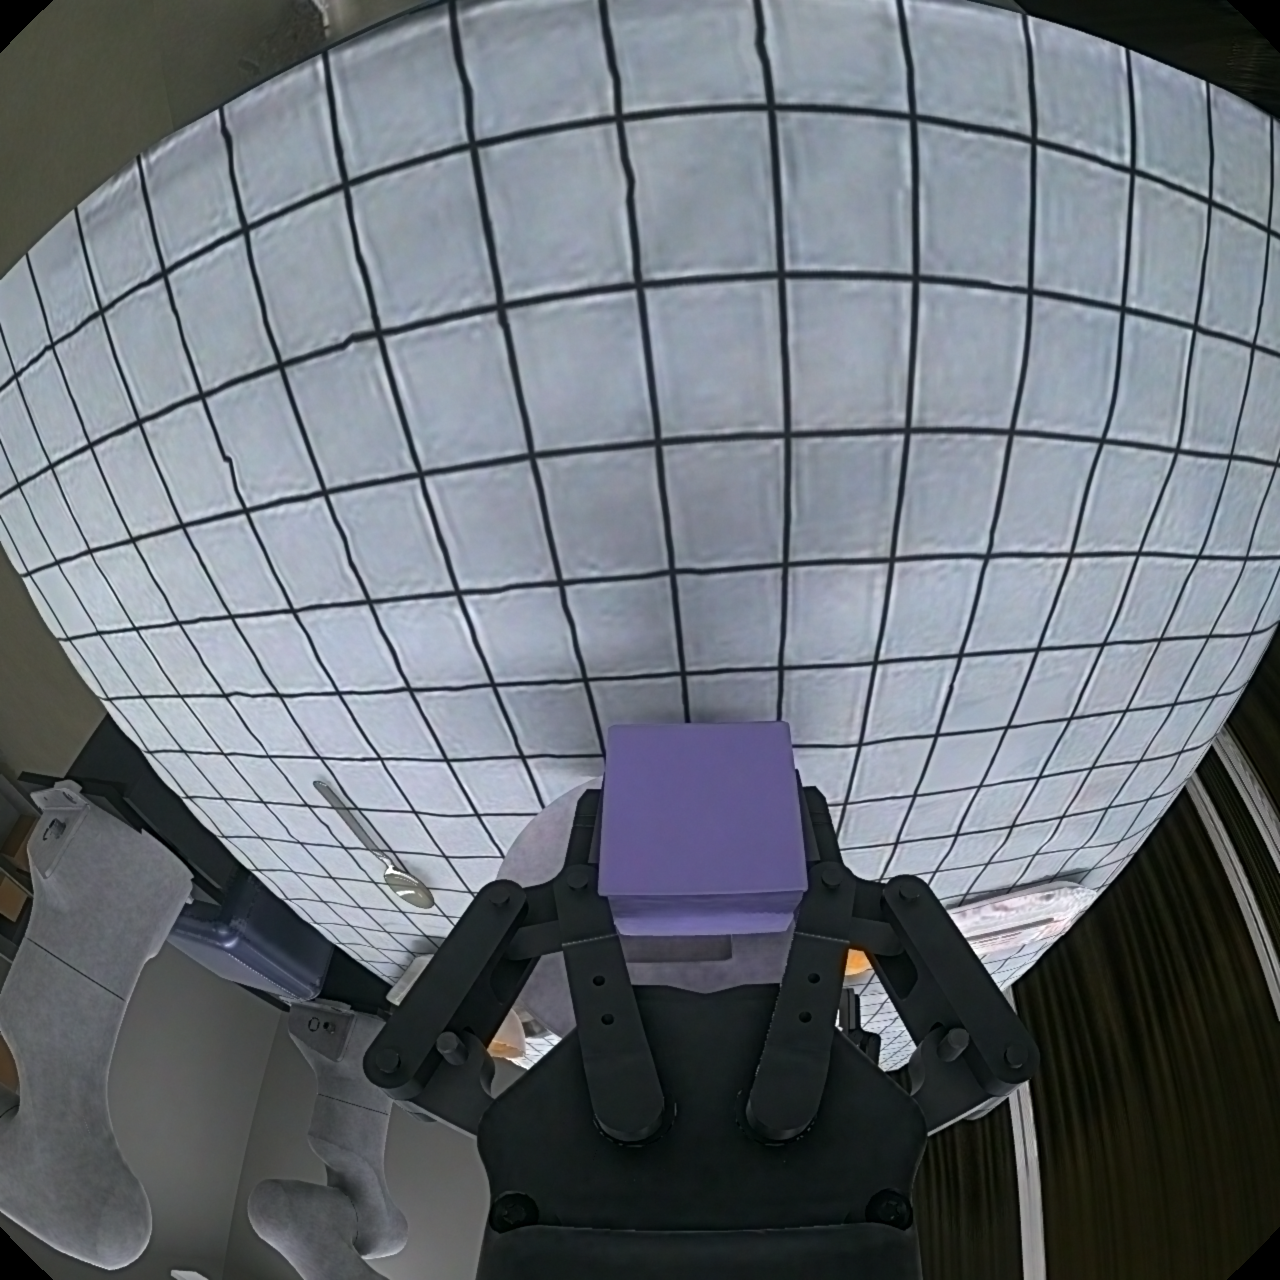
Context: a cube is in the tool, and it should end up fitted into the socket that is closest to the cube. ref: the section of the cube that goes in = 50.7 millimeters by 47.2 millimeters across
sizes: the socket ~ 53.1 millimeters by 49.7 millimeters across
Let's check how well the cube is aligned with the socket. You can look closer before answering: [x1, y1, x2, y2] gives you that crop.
[440, 610, 890, 1060]
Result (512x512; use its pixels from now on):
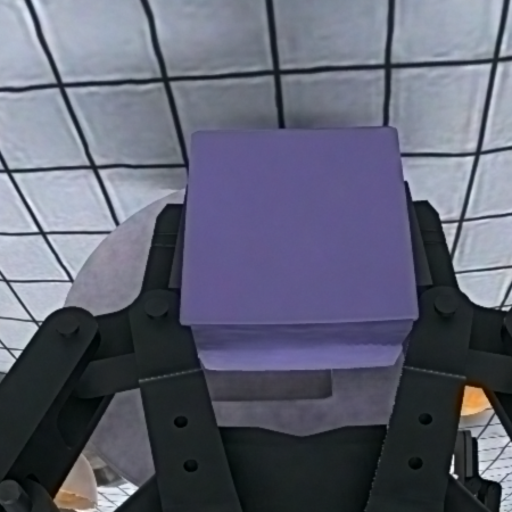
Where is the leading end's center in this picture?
(298, 290)
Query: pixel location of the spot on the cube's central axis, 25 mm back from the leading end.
(300, 258)
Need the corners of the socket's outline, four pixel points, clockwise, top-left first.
(161, 257), (326, 251), (333, 398), (145, 399)
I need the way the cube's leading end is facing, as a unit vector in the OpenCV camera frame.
[0.08, 0.64, 0.76]
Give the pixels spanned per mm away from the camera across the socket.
2.9
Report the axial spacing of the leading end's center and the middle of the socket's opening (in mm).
16
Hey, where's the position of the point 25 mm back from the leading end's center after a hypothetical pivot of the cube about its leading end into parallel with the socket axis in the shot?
(293, 243)
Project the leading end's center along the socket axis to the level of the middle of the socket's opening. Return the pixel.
(301, 314)
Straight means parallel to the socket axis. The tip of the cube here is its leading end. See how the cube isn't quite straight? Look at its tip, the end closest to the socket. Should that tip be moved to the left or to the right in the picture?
Right
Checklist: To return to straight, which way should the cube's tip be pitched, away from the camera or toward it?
The tip should be pitched 11° toward the camera.
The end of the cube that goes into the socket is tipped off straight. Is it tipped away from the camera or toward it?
away
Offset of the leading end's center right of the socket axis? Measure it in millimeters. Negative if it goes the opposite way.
18
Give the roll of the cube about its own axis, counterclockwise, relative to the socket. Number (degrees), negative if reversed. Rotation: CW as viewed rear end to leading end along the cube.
0
